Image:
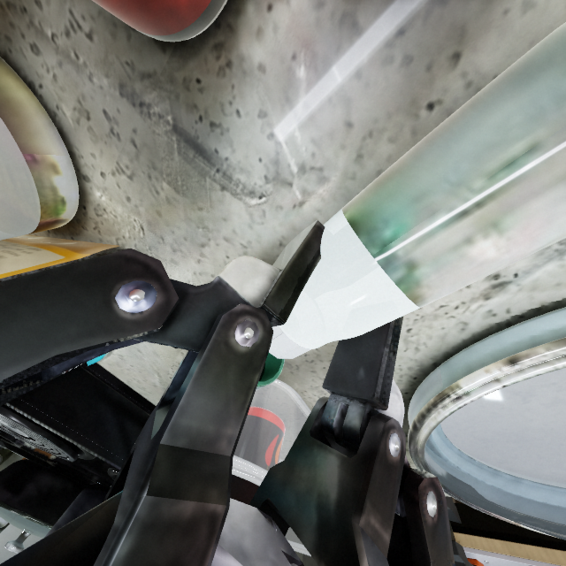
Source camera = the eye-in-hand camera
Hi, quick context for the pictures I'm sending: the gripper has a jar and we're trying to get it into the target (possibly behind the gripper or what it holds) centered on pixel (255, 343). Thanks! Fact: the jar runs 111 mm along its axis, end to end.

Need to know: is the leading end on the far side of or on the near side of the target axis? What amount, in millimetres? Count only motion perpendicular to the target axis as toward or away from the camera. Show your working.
Leading end at (277, 322), target at (255, 343)
Gap along the axis ≈ 16.9 mm
Pushed straight in, it lands at (257, 337)
Its miss has a component of 5.1 px to the far side
Scale that way ≈ 1.39 px/mm
Offset = 5.1 / 1.39 = 3.7 mm
Answer: Far side, 3.7 mm

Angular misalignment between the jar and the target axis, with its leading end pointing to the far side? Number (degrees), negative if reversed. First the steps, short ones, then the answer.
If it were straight, the jar would be seen about 52° from end-on
It's seen about 50° from end-on
Its rear end leans 52 - 50 = 2° to the near side, so its leading end points to the far side
Answer: 2
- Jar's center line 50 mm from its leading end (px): (366, 262)
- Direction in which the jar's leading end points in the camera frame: [-0.66, 0.55, 0.52]
